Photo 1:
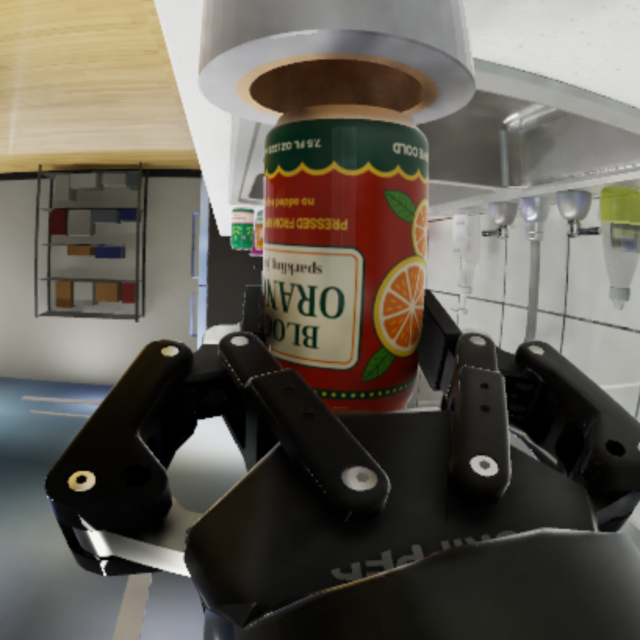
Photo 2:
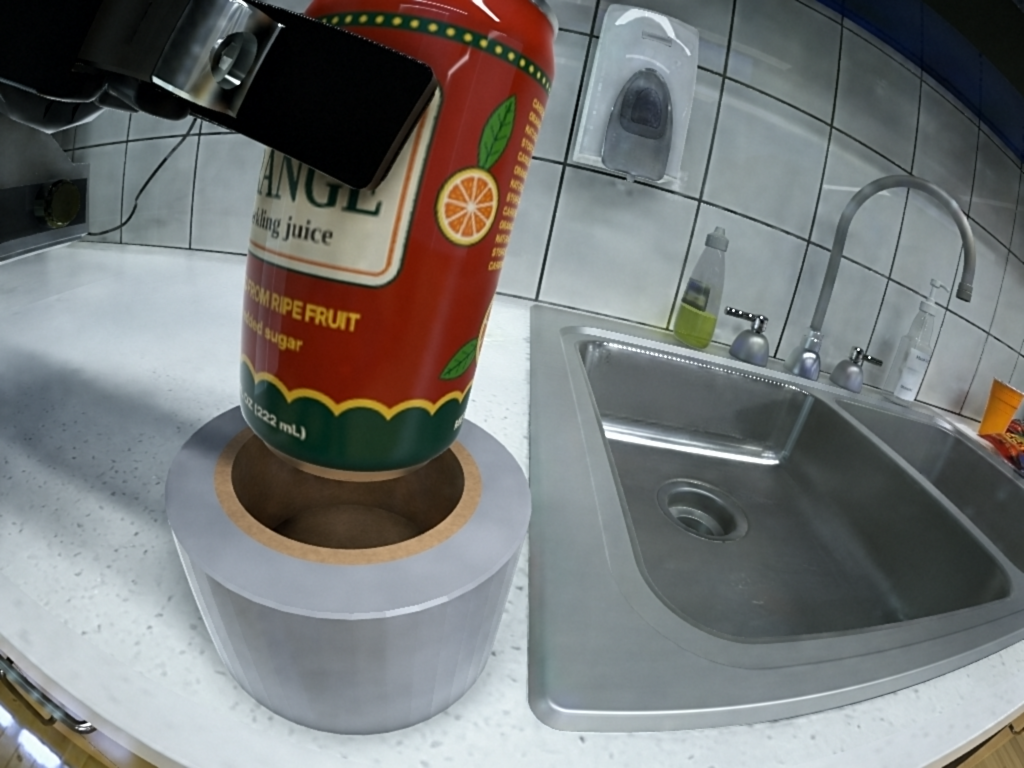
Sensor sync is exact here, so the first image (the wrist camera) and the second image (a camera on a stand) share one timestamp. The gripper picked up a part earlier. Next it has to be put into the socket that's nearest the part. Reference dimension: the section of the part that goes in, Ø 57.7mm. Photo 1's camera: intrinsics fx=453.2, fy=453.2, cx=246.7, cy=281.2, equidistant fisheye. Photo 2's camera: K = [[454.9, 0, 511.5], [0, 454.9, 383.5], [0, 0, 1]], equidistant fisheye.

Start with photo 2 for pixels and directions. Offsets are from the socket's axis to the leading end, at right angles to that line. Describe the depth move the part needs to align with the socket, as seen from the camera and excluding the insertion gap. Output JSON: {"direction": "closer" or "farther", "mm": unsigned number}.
{"direction": "closer", "mm": 3.2}
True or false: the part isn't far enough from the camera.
False
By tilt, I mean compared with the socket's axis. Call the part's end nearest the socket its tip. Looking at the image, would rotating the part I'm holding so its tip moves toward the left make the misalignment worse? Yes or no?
Yes
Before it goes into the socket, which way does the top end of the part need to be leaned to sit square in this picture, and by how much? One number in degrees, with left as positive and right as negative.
4°
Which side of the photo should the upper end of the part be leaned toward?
The left.
